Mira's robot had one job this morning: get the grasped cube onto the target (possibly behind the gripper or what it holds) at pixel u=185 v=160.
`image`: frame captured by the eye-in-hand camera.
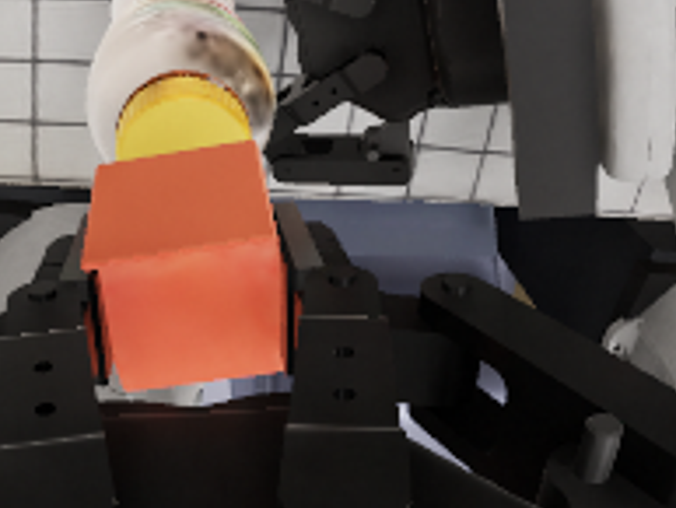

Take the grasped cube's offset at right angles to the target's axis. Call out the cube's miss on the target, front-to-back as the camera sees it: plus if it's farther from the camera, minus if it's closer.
-3.5 mm

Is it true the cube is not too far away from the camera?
Yes

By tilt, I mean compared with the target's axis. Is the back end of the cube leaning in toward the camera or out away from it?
away

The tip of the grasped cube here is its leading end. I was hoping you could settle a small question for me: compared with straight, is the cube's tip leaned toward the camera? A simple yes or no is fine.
Yes

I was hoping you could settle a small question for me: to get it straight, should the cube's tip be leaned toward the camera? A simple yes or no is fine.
No

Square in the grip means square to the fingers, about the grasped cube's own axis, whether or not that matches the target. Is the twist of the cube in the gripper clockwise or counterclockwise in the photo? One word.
counterclockwise

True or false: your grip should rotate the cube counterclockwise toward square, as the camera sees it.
False

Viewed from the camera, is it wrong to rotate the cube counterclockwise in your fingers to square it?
Yes
